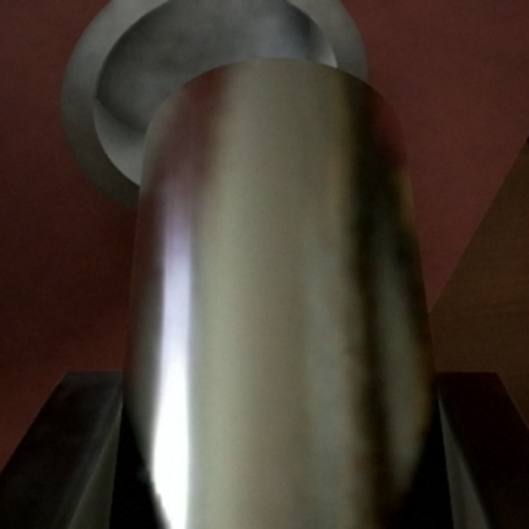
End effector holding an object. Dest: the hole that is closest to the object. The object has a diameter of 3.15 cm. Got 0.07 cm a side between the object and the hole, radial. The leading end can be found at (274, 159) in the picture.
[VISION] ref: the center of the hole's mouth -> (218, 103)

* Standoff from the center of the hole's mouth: 15.3 mm
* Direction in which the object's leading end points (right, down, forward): [-0.02, -0.79, 0.62]

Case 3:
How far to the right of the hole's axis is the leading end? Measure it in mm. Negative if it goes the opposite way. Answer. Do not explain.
4.1

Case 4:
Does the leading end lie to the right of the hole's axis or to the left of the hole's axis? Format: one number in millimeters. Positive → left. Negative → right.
-4.1
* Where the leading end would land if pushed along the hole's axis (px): (247, 91)
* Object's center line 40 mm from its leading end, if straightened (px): (376, 412)

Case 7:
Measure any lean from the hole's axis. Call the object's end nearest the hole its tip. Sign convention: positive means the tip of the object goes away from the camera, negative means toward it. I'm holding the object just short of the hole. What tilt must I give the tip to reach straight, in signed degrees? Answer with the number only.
5

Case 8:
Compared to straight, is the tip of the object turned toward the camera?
Yes
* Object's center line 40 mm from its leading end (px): (280, 459)

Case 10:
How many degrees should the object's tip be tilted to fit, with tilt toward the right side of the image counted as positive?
-15°
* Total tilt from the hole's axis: 16°
